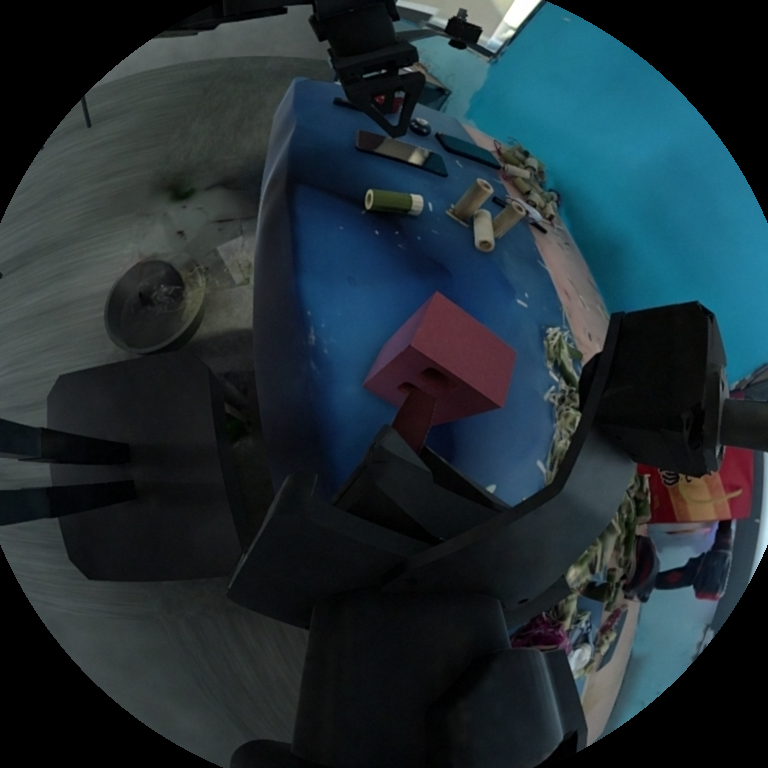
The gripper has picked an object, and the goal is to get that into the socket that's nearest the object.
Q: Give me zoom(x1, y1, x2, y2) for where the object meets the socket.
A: zoom(350, 330, 490, 470)
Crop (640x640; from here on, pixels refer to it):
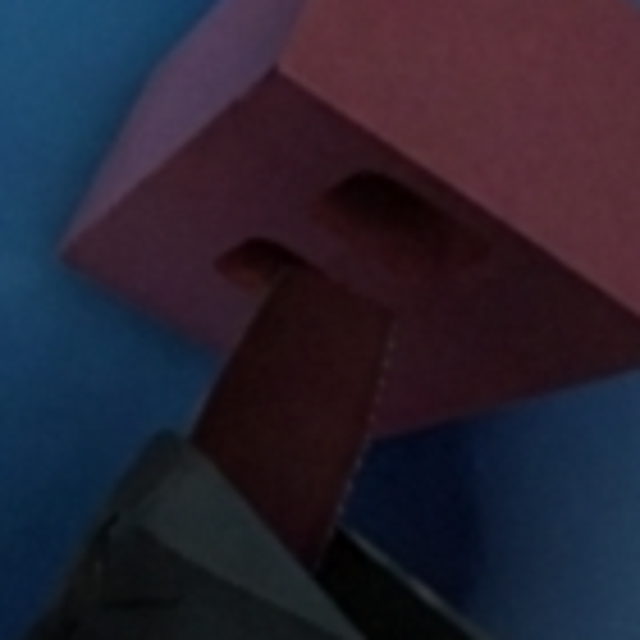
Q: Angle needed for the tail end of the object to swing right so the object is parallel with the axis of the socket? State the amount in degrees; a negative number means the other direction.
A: -1
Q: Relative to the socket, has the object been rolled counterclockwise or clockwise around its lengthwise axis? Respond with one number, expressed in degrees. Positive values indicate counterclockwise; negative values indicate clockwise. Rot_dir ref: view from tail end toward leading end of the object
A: 14
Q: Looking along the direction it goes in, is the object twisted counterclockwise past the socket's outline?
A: Yes.
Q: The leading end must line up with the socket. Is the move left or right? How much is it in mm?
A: Right, 4.2 mm
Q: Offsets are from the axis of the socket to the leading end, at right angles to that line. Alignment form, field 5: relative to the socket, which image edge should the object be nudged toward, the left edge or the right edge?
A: Right edge
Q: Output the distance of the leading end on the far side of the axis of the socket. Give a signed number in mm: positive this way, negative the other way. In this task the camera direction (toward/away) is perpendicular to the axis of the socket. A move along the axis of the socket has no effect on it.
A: -1.6
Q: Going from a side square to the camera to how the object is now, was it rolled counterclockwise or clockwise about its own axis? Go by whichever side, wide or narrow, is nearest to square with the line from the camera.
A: Clockwise
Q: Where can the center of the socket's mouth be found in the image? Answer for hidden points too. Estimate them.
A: (396, 230)
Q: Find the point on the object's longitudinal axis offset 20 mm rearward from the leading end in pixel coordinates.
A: (271, 445)
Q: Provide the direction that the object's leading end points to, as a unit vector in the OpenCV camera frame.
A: [0.40, -0.83, 0.38]
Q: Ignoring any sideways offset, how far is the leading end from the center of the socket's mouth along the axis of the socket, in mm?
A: 14.8 mm
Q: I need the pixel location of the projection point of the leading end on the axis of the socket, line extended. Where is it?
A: (357, 324)
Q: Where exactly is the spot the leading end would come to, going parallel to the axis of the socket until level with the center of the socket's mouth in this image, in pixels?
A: (369, 212)
